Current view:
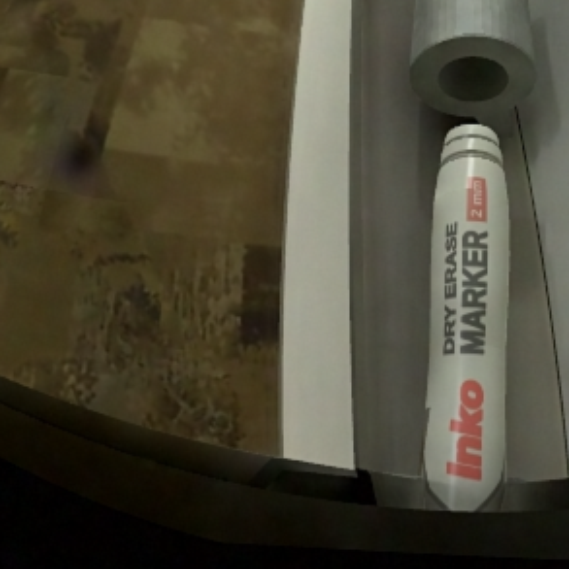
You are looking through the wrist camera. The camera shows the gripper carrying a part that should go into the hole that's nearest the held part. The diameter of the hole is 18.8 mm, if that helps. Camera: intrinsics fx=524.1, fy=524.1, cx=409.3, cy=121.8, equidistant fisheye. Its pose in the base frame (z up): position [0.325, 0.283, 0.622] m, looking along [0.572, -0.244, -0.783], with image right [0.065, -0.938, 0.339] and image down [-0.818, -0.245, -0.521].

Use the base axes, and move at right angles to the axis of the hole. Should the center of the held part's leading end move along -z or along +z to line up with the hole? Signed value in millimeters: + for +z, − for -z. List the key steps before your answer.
Move right ≈ 0.5 mm, along [0.00, -0.90, 0.43]
Move farther from the camera ≈ 0.7 mm, along [0.00, -0.43, -0.90]
z: 0.5 × 0.43 + 0.7 × -0.9 = -0.4 mm
=> -0.4
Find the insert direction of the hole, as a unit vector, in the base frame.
[1.00, 0.00, 0.00]
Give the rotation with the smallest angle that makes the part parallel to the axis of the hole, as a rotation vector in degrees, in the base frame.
[0, -4, 2]
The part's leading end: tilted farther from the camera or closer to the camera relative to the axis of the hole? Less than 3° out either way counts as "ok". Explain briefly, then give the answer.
Leading end at [471, 140]
50 mm back along its center line: [468, 343]
If it were straight, that would be at [468, 347]
The difference has a component of 3.3 px closer to the camera
At about 0.92 px/mm, that's 3.3 / 0.92 = 3.6 mm
Its back end leans asin(3.6 / 50) = 4° that way, so its leading end points farther from the camera
=> Farther
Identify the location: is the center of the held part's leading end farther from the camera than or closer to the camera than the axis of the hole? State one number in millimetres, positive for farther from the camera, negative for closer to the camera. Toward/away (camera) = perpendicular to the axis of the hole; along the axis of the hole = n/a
-0.7
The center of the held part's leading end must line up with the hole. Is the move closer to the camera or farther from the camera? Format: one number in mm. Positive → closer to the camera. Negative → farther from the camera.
-0.7
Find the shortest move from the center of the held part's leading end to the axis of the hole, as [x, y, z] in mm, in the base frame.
[0.0, -0.8, -0.4]
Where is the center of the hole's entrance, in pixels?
[473, 80]
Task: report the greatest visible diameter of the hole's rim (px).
70 px
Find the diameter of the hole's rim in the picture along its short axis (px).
45 px
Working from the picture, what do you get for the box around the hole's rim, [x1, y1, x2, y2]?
[437, 56, 508, 101]
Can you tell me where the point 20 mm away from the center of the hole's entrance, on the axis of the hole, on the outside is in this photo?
[473, 143]
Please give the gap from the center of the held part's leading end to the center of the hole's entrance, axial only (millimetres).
19.5 mm
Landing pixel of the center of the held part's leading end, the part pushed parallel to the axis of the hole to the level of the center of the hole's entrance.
[471, 78]
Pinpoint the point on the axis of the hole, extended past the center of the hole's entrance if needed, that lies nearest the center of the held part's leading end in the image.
[473, 141]
